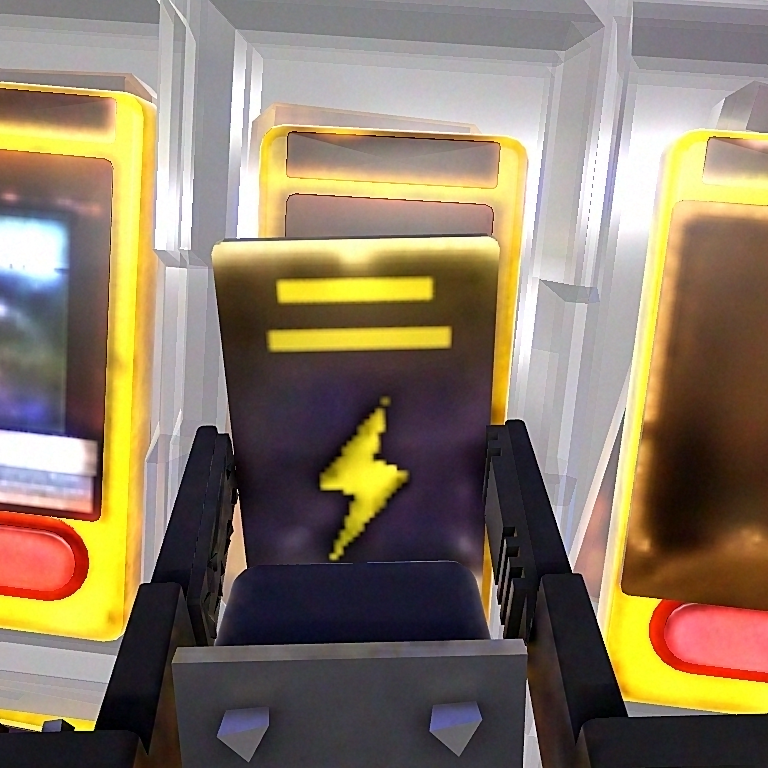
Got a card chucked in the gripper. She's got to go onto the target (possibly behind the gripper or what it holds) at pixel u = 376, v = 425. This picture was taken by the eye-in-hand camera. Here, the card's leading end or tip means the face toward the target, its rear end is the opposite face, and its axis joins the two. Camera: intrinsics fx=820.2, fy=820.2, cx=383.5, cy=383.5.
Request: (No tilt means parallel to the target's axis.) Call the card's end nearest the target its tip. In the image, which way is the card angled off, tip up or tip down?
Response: Tip up
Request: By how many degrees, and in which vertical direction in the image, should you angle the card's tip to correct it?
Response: 17.5° down
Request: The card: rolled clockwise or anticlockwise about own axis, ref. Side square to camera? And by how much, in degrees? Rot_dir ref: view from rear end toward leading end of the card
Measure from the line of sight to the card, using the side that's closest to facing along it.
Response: 1.6° anticlockwise
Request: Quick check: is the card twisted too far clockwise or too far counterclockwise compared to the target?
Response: counterclockwise
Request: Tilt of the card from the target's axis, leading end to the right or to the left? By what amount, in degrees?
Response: 5.9° left
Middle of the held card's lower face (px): [362, 459]
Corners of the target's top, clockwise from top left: [259, 122], [531, 136], [482, 701], [240, 677]
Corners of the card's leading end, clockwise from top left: [212, 238], [498, 233], [478, 630], [256, 636]
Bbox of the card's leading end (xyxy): [212, 233, 498, 636]
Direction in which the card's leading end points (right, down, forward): [-0.02, -0.45, 0.89]
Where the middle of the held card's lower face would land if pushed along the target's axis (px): [376, 427]
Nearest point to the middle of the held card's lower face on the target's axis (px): [361, 457]
